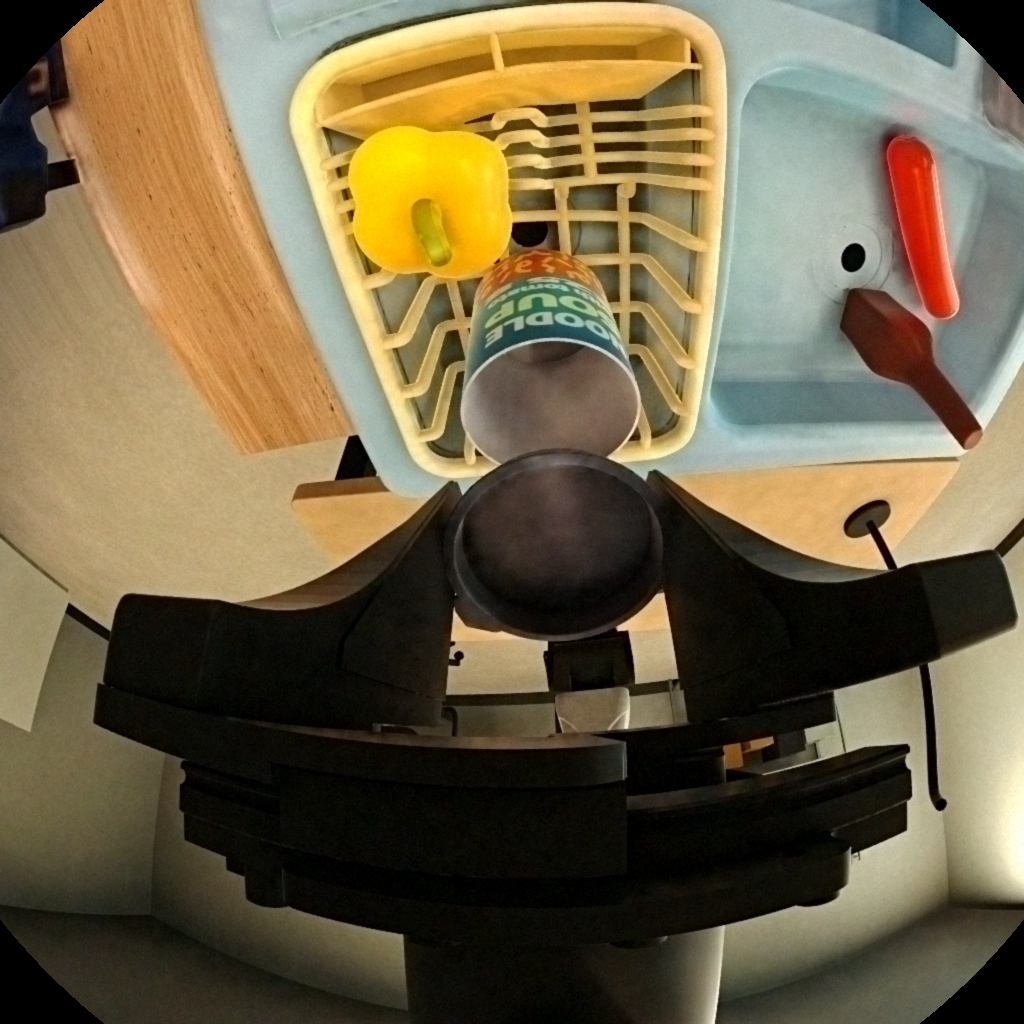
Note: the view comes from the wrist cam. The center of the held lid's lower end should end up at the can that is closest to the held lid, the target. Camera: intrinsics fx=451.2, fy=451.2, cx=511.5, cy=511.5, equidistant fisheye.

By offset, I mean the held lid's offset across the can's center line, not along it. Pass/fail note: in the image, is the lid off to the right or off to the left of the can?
Off to the left
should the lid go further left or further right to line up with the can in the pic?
further right
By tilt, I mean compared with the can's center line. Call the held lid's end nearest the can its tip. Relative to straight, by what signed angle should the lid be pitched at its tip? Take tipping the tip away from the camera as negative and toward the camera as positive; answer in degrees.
+22°
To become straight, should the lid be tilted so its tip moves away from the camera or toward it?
It should be tilted so its tip moves toward the camera.
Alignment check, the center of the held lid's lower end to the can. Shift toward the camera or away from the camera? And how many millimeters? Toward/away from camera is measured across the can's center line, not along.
12.6 mm toward
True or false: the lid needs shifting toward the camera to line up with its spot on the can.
True
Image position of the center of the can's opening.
x=551, y=415
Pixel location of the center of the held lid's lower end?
x=557, y=538
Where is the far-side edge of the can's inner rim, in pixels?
x=557, y=473
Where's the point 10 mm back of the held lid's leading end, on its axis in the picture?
x=559, y=557
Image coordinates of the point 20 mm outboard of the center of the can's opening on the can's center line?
x=556, y=456
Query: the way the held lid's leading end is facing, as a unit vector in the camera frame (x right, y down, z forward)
[0.04, -0.51, 0.86]
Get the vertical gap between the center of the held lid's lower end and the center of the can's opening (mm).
41.7
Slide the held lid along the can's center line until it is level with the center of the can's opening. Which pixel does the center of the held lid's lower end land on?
x=549, y=441
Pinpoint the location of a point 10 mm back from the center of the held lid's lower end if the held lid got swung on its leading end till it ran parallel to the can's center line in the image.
x=559, y=566
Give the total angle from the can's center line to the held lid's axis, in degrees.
22
